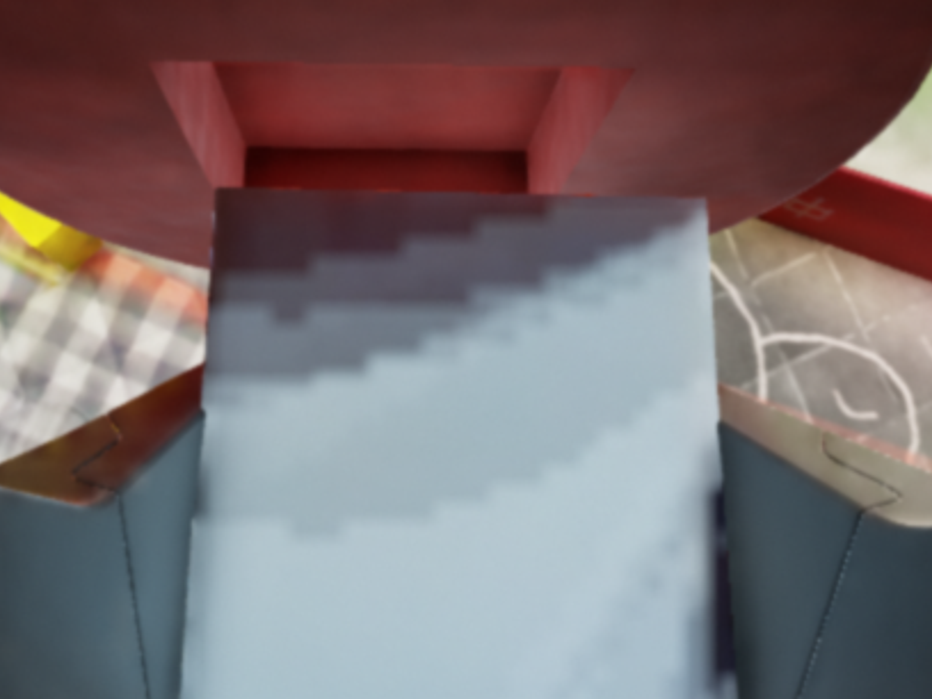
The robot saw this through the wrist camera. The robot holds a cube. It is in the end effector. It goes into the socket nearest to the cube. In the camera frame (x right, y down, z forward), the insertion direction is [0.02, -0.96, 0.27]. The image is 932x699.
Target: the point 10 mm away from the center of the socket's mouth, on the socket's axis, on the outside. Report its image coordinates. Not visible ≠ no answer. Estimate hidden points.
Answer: (384, 229)
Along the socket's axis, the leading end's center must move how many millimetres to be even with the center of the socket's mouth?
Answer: 12 mm
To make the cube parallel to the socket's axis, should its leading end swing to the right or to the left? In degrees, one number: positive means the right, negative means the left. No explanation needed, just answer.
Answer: -1
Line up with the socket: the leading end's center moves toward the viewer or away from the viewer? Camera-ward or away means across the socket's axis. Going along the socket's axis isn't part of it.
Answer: Toward
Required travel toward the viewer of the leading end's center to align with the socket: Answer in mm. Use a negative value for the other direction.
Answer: 3
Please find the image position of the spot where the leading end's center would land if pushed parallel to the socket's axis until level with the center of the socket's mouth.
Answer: (436, 178)
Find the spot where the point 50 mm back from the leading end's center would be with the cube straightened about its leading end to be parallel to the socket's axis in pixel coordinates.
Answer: (438, 581)
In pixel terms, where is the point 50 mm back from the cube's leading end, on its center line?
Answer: (433, 574)
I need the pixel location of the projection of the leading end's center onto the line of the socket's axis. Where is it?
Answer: (384, 241)
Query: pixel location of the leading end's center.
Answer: (436, 247)
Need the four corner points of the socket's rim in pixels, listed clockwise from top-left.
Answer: (142, 61), (639, 66), (530, 237), (237, 233)
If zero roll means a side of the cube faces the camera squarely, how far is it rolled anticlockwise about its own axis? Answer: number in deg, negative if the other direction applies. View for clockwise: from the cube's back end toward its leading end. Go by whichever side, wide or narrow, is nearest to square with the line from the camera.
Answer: -5
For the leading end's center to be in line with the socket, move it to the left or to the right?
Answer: Left
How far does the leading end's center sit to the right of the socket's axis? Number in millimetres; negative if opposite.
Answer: 8
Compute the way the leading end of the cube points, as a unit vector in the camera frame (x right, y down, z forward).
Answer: [0.03, -0.99, 0.17]
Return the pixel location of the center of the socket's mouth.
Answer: (385, 171)
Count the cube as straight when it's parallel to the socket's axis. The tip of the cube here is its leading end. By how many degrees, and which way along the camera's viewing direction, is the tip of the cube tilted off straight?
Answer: 6° toward the camera
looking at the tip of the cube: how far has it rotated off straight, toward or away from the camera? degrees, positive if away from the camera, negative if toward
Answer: -6°
